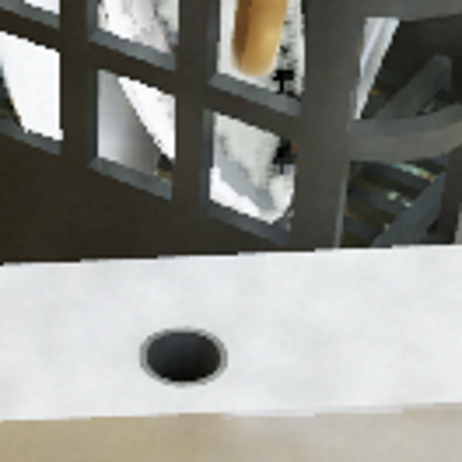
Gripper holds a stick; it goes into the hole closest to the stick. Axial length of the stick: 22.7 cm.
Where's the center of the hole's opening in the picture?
(183, 356)
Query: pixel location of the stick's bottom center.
(252, 61)
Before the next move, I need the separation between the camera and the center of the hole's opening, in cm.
18.4 cm
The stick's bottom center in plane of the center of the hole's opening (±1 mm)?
no
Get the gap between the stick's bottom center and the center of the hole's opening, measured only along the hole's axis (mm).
28.2 mm
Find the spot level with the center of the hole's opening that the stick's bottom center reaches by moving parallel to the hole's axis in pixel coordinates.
(231, 372)
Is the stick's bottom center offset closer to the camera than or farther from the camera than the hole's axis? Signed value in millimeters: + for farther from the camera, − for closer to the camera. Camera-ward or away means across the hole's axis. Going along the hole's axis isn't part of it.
-1.6
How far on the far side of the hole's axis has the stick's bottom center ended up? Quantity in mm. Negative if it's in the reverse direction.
-1.6
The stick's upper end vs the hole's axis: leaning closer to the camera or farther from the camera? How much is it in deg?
closer, 3 degrees
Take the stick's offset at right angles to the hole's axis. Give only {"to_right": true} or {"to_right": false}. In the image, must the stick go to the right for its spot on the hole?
{"to_right": false}
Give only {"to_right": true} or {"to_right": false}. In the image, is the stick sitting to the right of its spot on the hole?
{"to_right": true}
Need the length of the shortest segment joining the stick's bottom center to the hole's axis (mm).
4.2 mm
